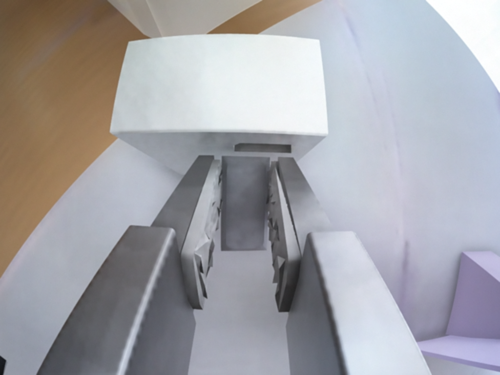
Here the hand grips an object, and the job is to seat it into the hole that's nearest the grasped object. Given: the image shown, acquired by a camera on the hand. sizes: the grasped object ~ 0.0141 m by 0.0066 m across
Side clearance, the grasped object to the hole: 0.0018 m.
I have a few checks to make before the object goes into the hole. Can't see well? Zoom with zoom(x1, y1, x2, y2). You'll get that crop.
zoom(150, 110, 330, 290)
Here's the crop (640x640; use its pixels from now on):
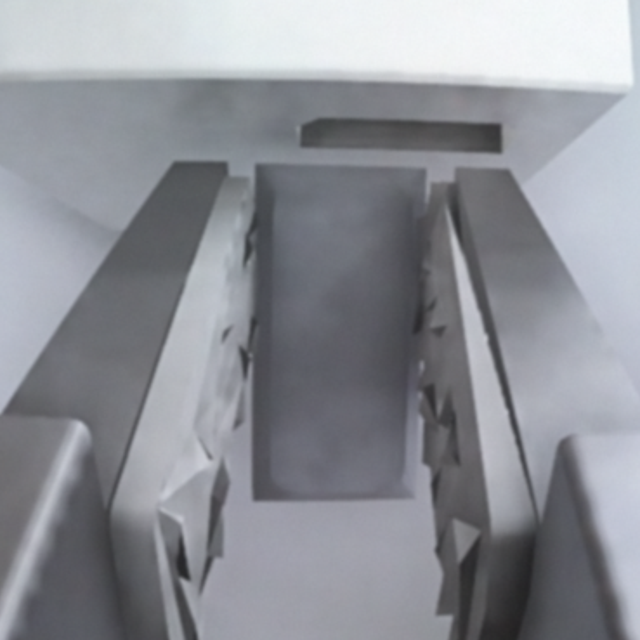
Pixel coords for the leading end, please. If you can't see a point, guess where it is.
(340, 165)
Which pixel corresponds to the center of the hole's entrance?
(407, 136)
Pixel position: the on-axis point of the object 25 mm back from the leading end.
(334, 459)
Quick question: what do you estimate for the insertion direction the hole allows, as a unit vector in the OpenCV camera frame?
[0.02, -1.00, 0.09]
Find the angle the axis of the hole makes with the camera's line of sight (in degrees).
76°
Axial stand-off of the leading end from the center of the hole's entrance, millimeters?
2 mm
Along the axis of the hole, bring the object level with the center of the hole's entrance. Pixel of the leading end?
(340, 141)
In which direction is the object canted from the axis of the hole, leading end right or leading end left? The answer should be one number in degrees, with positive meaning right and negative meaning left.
0
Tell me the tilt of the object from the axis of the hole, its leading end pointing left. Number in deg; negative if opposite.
0
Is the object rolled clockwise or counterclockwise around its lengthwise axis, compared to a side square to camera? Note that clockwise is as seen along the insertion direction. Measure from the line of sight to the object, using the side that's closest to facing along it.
Clockwise
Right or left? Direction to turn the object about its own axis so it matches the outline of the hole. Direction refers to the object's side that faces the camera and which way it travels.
Left
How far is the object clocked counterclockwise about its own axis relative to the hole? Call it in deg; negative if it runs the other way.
-6
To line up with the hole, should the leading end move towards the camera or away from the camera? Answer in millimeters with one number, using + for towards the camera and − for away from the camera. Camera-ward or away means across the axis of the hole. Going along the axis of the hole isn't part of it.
2
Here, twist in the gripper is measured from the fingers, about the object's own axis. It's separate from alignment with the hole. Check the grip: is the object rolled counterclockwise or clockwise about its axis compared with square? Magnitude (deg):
Clockwise, 7°
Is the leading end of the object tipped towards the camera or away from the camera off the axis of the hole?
Towards
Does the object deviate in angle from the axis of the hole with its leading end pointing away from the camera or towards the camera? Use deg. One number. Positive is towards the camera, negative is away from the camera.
10
